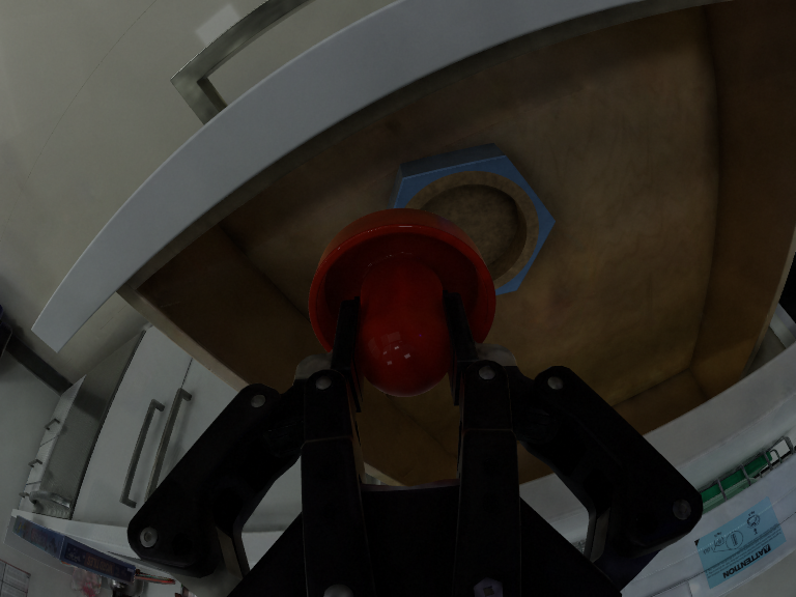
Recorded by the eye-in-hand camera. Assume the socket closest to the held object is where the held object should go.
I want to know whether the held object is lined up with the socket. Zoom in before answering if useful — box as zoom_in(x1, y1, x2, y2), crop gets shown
zoom_in(150, 50, 620, 520)
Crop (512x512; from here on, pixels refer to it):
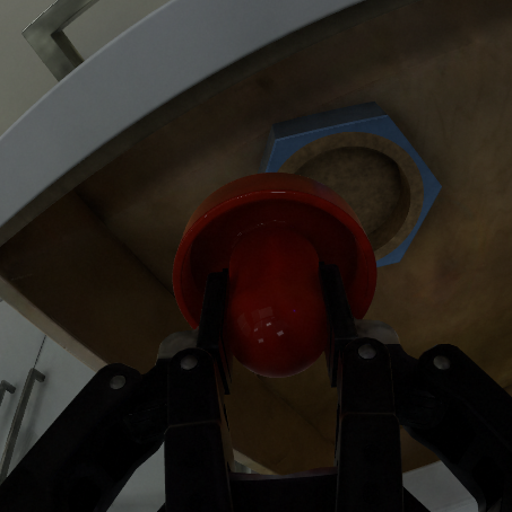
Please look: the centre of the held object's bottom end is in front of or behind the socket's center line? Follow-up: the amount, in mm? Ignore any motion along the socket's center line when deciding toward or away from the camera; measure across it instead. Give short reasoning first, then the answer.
Leading end at (274, 260), socket at (347, 208)
Gap along the axis ≈ 62.4 mm
Pushed straight in, it lands at (265, 185)
Its miss has a component of 43.2 px toward the viewer
Scale that way ≈ 1.58 px/mm
Offset = 43.2 / 1.58 = 27.3 mm
=> 27.3 mm in front
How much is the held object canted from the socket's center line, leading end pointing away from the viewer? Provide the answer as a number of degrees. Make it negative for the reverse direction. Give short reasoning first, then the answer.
Leading end at (274, 260)
50 mm back along its center line: (278, 345)
If it were straight, that would be at (285, 363)
The difference has a component of 17.3 px toward the viewer
At about 2.04 px/mm, that's 17.3 / 2.04 = 8.5 mm
Its rear end leans asin(8.5 / 50) = 10° that way, so its leading end points away from the viewer
=> 10
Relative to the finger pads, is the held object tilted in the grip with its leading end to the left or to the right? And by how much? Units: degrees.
0°
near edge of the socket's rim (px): (334, 148)
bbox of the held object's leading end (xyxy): [181, 171, 366, 332]
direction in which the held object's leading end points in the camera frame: [-0.02, -0.52, 0.85]
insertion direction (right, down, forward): [-0.06, -0.65, 0.76]
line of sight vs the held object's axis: 30°
